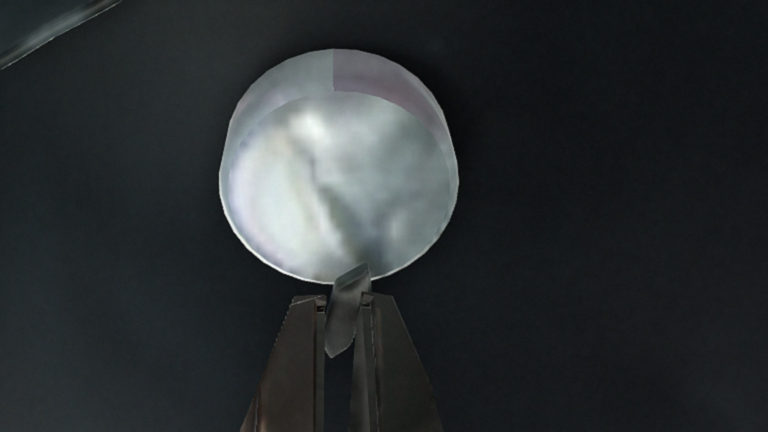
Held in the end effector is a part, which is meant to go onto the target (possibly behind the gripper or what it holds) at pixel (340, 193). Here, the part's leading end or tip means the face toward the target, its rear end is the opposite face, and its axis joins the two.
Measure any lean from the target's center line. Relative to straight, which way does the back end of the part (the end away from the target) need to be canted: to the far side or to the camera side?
Camera side
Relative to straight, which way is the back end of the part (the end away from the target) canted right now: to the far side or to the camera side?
Far side
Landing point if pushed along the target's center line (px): (345, 284)
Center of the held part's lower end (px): (345, 307)
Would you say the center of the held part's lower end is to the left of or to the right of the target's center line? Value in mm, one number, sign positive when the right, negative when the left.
0.4
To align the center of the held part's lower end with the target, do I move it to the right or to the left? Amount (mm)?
0.4 mm left
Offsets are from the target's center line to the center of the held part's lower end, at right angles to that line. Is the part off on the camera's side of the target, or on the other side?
the other side
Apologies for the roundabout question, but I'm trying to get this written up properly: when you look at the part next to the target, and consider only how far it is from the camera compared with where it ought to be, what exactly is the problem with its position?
It's too far from the camera
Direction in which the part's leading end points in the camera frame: [-0.06, -0.59, 0.81]
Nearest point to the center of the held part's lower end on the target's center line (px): (340, 214)
